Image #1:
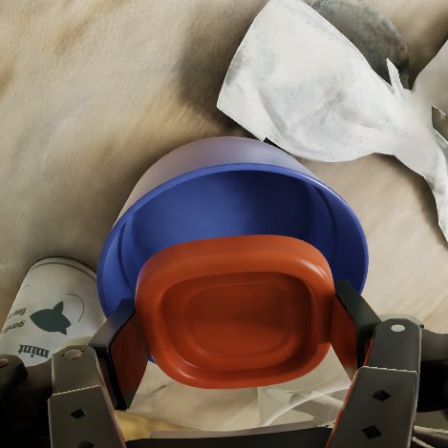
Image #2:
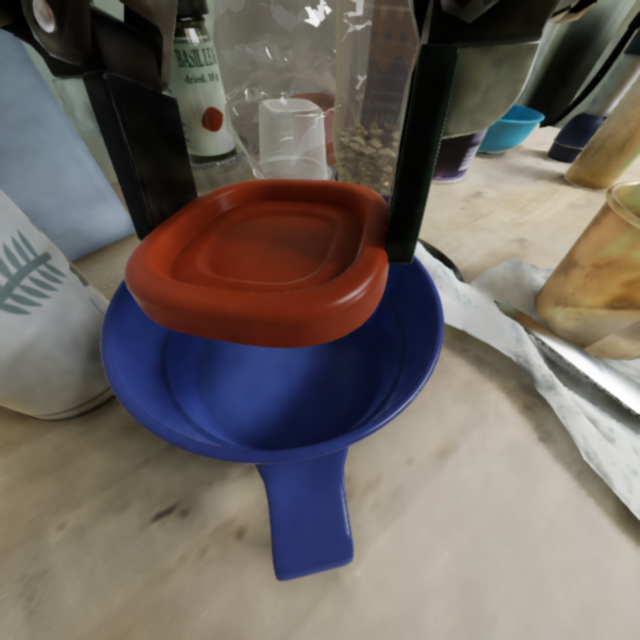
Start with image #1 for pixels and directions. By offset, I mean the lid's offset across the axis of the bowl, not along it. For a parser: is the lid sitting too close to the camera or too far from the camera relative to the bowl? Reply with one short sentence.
It is too close to the camera.

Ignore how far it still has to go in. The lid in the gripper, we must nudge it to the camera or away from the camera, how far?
Away from the camera, 0.8 mm.

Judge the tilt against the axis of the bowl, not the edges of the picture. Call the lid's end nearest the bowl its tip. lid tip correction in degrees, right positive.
-6

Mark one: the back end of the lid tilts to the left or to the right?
left

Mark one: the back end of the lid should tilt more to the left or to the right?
right

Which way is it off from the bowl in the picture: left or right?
Left
